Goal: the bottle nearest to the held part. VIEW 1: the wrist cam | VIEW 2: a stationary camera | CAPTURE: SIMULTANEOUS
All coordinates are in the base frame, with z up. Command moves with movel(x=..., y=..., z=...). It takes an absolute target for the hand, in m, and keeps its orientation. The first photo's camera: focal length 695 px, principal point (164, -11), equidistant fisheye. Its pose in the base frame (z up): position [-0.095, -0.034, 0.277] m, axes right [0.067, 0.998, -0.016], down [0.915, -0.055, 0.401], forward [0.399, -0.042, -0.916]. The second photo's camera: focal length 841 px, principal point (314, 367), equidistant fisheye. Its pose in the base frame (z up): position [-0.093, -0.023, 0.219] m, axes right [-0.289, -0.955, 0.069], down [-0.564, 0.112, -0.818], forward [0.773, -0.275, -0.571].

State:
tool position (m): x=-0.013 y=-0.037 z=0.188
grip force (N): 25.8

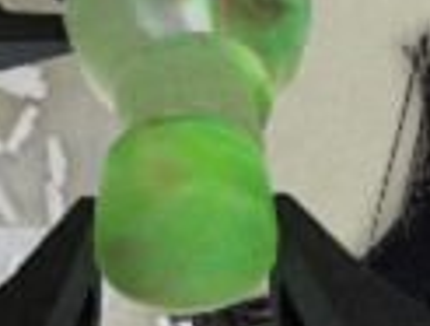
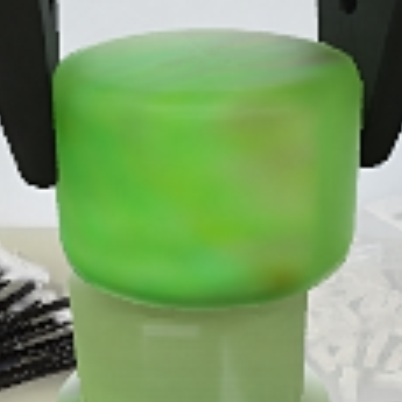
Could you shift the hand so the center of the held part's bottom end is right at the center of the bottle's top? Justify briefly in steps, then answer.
Now at x=-0.013 y=-0.037 z=0.188
Move by x=-0.004 y=0.003 z=-0.002
x: -0.013 - 0.004 = -0.017
y: -0.037 + 0.003 = -0.034
z: 0.188 - 0.002 = 0.186
=> movel(x=-0.017, y=-0.034, z=0.186)
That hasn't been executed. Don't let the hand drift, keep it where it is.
movel(x=-0.013, y=-0.037, z=0.188)
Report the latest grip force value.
25.8 N
